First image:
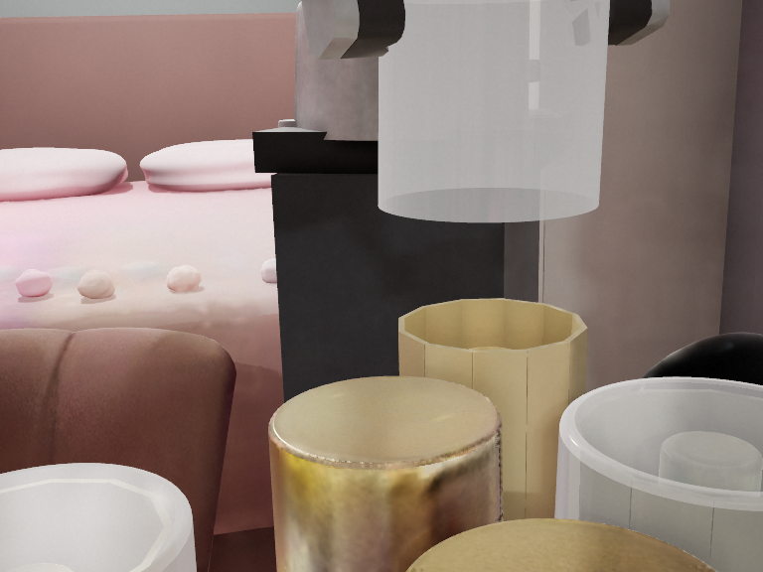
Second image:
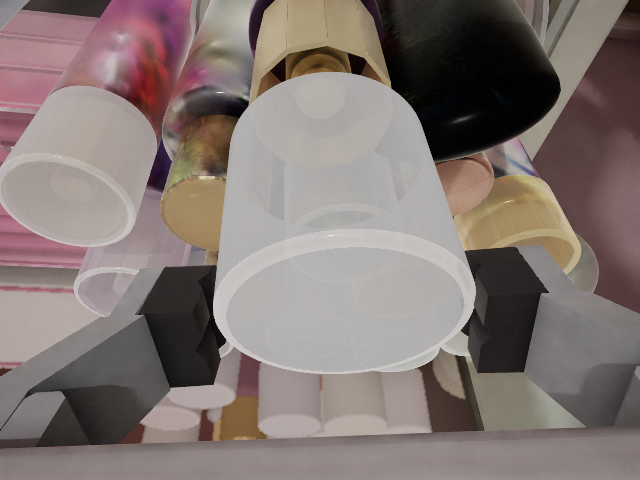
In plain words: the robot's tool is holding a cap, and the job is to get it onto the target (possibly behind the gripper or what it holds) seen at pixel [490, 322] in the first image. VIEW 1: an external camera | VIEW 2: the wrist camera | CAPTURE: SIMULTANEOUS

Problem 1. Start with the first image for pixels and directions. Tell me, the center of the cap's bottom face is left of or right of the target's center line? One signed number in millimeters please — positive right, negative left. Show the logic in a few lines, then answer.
Leading end at [486, 204], target at [490, 322]
Gap along the axis ≈ 26.8 mm
Pushed straight on, it lands at [486, 318]
Its miss has a component of 3.6 px left
Scale that way ≈ 4.38 px/mm
Offset = 3.6 / 4.38 = 0.8 mm
Answer: -0.8
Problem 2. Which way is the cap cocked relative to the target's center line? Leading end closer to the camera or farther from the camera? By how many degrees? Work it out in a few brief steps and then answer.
If it were straight, the cap would be seen about 81° from end-on
It's seen about 81° from end-on
Its rear end leans 81 - 81 = 0°
Answer: 0°
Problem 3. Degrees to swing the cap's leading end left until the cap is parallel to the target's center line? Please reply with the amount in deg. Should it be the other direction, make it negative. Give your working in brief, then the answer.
Leading end at [486, 204]
30 mm back along its center line: [488, 66]
If it were straight, that would be at [487, 66]
The difference has a component of 2.0 px right
At about 4.67 px/mm, that's 2.0 / 4.67 = 0.4 mm
Its rear end leans asin(0.4 / 30) = 1° that way, so its leading end points left
Answer: -1
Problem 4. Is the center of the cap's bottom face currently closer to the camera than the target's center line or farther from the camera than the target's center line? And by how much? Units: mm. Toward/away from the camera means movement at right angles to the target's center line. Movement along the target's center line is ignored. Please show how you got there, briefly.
The first image: leading end at [486, 204], target at [490, 322]
The second image: leading end at [327, 162], target at [321, 113]
Let g be the gap along the axis, d the offset away from the first image's camera, and s the offset to the right in the first image
s ≈ -0.8 mm
In the first image it looks 26.5 mm out along the axis: 0.96 g + 0.28 d = 26.5
In the second image it looks 12.0 mm out along the axis: 0.54 g - 0.74 d + 0.4 s = 12.0
Solving: g = 26.8 mm, d = 2.9 mm
Answer: 2.9 mm farther
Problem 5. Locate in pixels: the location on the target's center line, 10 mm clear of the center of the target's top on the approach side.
[490, 279]
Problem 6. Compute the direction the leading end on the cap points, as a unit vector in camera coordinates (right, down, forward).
[0.02, 0.97, 0.25]
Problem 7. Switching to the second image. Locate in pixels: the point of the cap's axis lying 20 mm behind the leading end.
[332, 219]
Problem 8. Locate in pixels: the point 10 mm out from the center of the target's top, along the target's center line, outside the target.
[322, 133]
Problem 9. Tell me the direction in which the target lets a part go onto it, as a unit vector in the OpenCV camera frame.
[-0.03, -0.75, 0.66]
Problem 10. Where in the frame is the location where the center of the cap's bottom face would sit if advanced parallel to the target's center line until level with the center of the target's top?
[323, 103]
